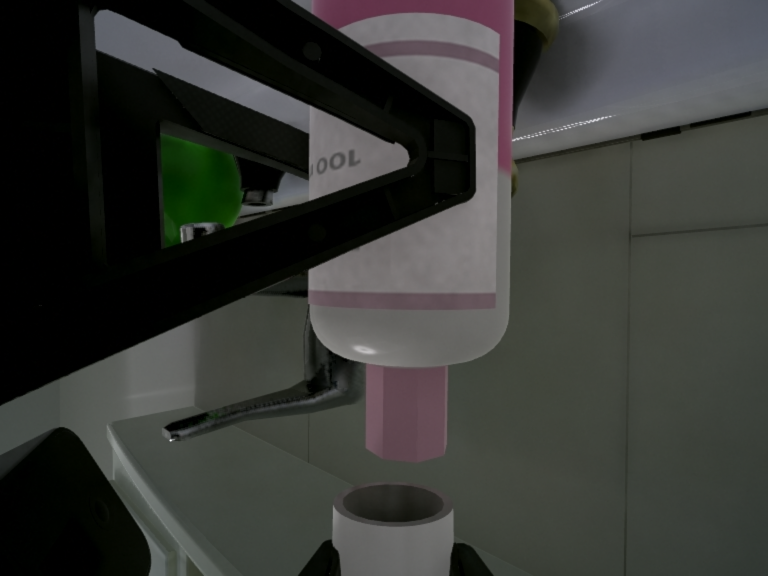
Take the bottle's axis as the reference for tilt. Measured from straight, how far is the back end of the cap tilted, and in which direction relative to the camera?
7°, toward the camera
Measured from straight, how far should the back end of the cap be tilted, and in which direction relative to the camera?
7°, away from the camera
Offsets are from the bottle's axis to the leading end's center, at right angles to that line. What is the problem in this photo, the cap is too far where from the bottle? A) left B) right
A
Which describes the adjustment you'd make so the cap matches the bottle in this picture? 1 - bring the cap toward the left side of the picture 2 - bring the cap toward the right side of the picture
2
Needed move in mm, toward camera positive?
-11.8 mm
